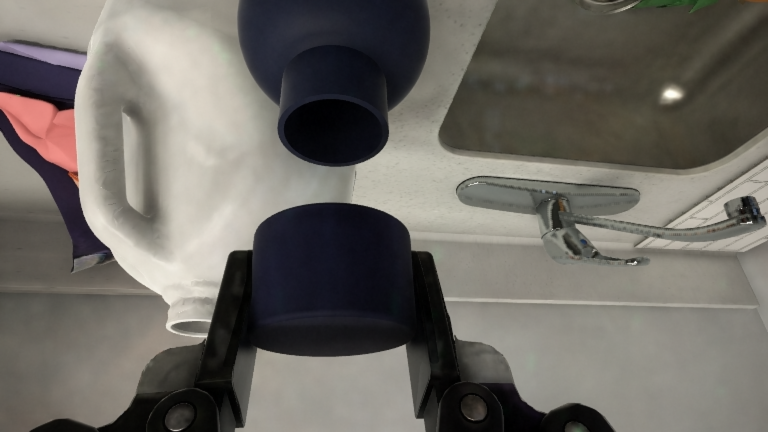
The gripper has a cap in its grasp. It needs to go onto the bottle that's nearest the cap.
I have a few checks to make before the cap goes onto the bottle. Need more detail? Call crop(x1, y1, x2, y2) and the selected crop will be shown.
crop(140, 10, 540, 410)
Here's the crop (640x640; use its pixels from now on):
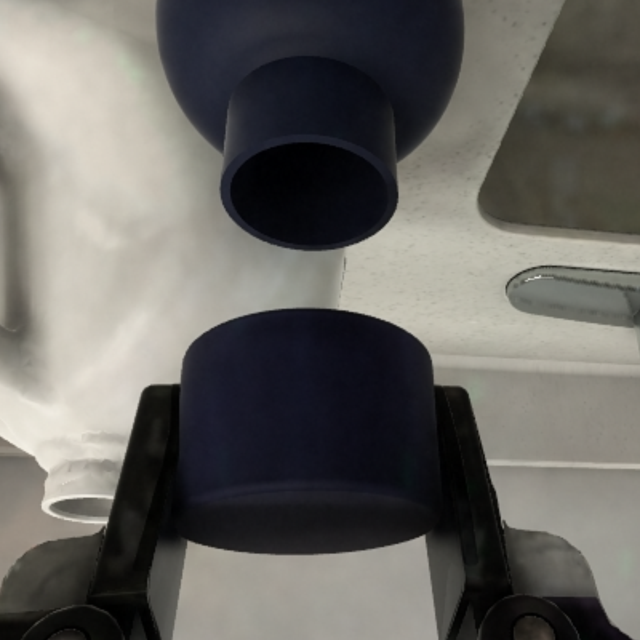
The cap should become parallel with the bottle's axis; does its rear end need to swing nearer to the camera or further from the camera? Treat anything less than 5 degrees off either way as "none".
none
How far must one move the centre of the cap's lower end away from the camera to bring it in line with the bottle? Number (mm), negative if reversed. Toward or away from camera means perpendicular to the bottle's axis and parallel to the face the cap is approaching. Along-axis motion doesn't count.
4
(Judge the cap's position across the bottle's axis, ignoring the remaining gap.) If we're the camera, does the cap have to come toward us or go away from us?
away from us
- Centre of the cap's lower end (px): [309, 367]
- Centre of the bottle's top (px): [310, 198]
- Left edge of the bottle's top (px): [219, 195]
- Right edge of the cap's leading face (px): [430, 368]
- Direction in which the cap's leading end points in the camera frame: [-0.05, -0.87, 0.48]
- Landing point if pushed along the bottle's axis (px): [313, 185]
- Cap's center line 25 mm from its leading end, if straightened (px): [307, 511]
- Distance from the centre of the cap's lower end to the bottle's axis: 4 mm
